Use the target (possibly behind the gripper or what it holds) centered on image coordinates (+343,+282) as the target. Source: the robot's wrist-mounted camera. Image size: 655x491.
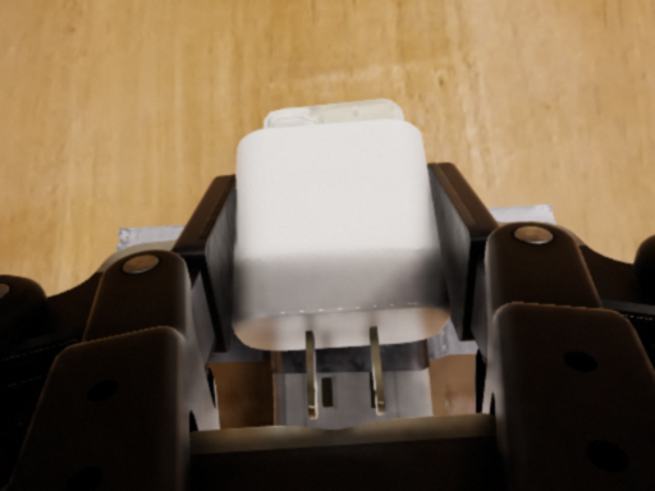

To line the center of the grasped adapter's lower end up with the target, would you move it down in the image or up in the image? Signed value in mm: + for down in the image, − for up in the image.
+3.0
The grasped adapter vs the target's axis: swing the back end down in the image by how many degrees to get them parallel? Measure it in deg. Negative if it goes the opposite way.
+12
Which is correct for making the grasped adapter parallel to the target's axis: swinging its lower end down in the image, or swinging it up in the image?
up
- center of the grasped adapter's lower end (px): (337, 263)
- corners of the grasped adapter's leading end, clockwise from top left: (268, 195), (397, 185), (418, 343), (268, 352)
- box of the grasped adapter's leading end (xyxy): [268, 185, 418, 352]
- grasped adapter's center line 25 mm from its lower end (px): (333, 214)
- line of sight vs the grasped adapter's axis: 23°
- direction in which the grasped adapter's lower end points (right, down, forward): [0.05, 0.42, 0.91]
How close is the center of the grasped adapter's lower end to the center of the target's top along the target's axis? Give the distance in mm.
Unclear from nearly end-on: probably 5 to 18 mm. A look from the side would help.
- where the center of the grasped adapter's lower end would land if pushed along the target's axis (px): (341, 271)
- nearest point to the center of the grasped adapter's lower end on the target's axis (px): (339, 275)
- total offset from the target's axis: 3.0 mm
